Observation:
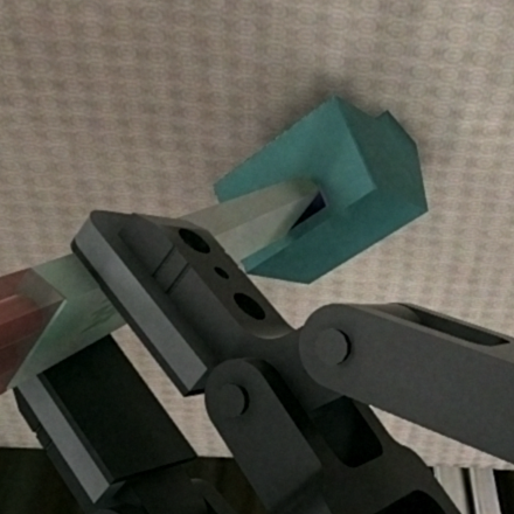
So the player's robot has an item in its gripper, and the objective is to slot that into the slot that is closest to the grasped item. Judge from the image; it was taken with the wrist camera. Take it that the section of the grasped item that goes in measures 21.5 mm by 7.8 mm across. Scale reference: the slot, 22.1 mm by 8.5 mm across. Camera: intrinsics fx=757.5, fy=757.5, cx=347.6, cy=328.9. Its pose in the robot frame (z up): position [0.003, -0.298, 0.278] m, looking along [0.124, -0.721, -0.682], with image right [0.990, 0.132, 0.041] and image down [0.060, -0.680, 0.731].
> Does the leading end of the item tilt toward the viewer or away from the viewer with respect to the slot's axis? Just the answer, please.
away
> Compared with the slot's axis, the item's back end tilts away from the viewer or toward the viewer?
toward
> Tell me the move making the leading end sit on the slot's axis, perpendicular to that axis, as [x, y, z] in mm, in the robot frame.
[-0.1, -1.3, 1.3]
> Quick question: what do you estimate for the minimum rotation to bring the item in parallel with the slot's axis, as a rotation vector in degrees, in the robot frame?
[-14, -20, 5]
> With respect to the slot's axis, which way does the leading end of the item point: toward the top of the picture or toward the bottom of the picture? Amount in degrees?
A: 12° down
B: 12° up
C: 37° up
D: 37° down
B
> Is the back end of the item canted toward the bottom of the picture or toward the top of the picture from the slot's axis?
down
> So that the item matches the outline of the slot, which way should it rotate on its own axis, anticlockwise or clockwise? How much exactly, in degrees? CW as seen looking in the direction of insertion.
clockwise, 19°
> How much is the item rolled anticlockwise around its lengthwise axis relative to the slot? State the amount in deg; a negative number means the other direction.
+19
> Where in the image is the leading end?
(294, 205)
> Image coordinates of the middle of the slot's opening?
(298, 212)
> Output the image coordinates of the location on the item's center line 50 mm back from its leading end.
(246, 227)
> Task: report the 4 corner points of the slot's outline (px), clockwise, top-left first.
(270, 217), (317, 185), (326, 206), (279, 237)
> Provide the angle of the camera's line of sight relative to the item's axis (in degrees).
18°
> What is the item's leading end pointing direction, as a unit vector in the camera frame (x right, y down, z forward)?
[0.22, -0.28, 0.93]
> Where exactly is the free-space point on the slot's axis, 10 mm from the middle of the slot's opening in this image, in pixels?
(282, 207)
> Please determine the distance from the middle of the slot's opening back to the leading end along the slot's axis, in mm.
2.7 mm
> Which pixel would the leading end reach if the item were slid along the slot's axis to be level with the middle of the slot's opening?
(298, 207)
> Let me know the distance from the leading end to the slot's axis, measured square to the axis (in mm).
1.8 mm
